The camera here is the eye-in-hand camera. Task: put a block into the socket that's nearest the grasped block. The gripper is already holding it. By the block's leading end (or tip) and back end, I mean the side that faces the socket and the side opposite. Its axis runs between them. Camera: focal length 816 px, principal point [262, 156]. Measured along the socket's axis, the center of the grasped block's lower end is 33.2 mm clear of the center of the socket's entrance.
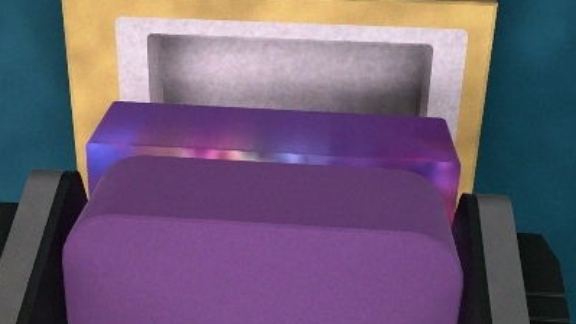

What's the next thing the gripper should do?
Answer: Move the block 0.28 cm closer to the camera. Then guide it straight in.
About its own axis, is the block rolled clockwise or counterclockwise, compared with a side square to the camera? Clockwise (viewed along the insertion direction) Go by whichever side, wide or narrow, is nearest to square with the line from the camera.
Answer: Counterclockwise
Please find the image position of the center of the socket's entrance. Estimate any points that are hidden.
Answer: [286, 107]
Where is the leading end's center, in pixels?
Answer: [274, 185]
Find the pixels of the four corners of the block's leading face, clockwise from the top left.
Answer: [110, 100], [447, 118], [428, 265], [118, 246]
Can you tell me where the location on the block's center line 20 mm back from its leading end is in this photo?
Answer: [267, 238]
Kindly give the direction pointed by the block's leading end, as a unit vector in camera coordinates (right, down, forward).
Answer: [0.07, -0.42, 0.91]
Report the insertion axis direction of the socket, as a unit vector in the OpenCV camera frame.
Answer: [0.09, -0.42, 0.90]
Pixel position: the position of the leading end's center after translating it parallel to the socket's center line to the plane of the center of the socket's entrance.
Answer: [286, 119]
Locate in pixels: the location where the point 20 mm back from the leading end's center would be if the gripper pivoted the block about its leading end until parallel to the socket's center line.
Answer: [264, 239]
